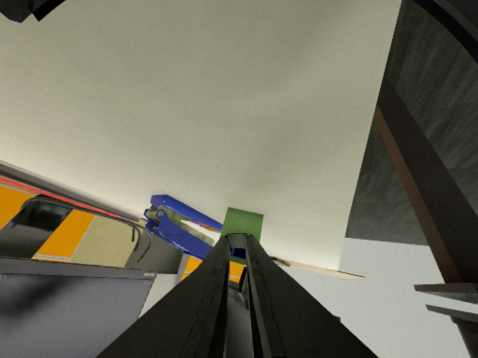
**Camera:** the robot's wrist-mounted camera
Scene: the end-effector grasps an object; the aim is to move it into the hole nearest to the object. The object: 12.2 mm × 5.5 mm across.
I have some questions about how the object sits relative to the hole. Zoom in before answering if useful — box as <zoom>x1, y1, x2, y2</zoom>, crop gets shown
<zoom>170, 190, 270, 290</zoom>
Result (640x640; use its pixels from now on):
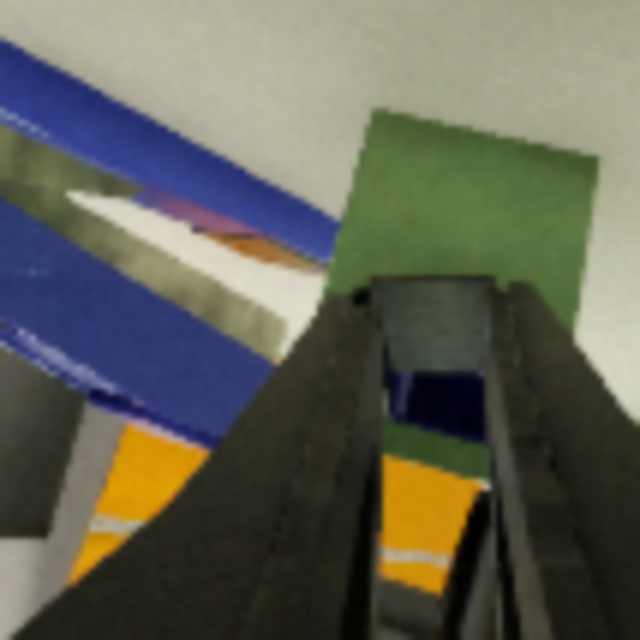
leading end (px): (437, 391)
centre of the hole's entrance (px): (459, 392)
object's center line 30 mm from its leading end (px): (432, 316)
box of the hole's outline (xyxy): [394, 342, 524, 445]
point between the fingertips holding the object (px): (433, 339)
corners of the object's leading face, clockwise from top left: (389, 367), (486, 367), (487, 416), (387, 416)
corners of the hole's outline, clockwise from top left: (410, 342), (524, 371), (511, 445), (394, 414)
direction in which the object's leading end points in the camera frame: [0.01, 0.64, 0.77]
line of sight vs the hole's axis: 4 deg
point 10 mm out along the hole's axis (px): (460, 386)
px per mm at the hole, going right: 7.7

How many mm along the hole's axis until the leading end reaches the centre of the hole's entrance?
Hard to tell from nearly end-on: roughly 0 to 11 mm. A side view would settle it.
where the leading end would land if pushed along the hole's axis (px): (438, 395)

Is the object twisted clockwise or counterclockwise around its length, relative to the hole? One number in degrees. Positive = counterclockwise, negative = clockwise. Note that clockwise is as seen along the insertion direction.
13

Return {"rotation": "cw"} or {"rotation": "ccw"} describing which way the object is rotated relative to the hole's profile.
{"rotation": "ccw"}

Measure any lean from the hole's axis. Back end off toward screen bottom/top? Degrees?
Toward screen top, 9°

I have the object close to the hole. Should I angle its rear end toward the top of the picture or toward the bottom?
Bottom

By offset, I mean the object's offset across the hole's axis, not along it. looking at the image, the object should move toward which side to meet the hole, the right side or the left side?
the right side
